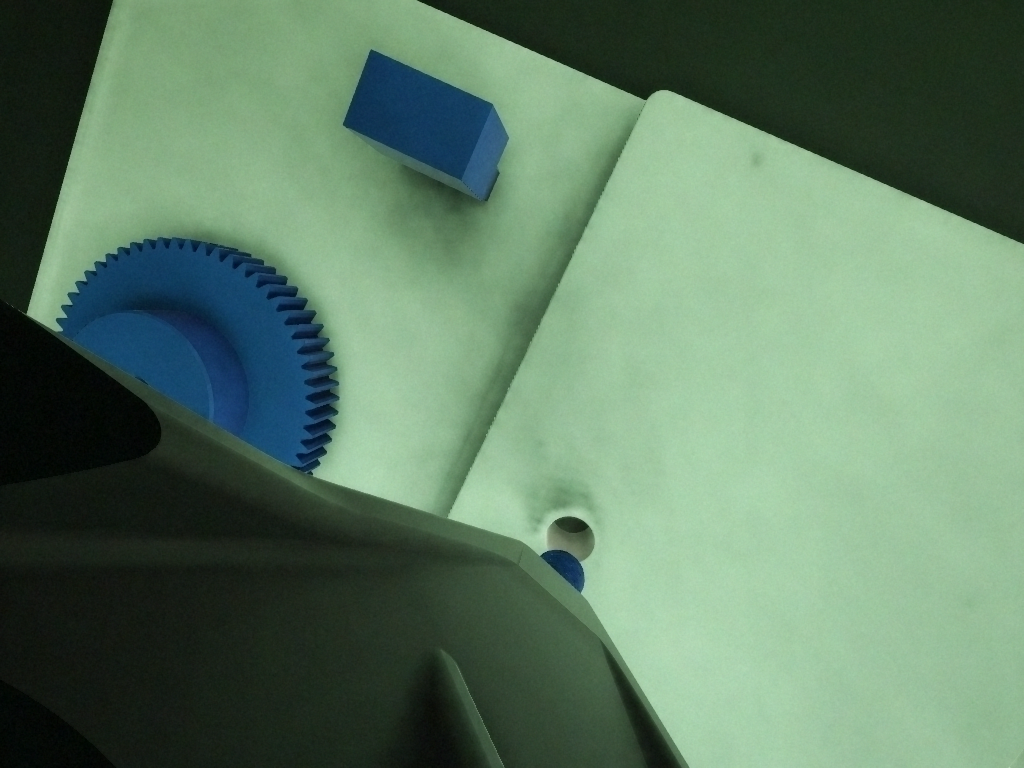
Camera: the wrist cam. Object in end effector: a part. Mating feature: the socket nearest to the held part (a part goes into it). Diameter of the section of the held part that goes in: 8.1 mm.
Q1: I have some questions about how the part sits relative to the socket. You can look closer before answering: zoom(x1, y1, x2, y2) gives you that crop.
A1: zoom(480, 490, 660, 670)
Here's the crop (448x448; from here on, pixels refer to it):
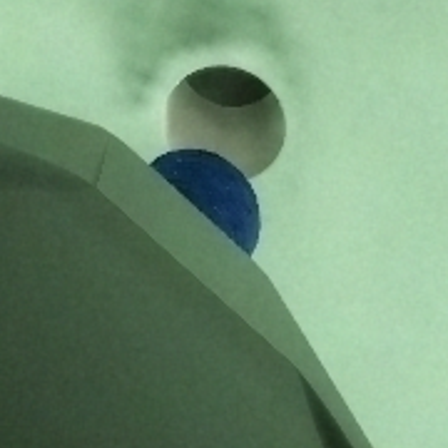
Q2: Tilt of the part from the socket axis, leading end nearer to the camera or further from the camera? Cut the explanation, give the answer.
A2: further
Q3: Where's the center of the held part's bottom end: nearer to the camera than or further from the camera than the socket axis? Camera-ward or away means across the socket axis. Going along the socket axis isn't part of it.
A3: nearer
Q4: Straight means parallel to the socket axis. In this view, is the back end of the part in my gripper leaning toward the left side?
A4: Yes
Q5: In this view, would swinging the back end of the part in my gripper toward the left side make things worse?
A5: Yes
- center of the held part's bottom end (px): [194, 213]
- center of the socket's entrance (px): [223, 125]
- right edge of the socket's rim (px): [284, 135]
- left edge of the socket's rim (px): [163, 115]
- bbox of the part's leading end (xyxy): [131, 147, 260, 280]
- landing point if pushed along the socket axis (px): [209, 108]
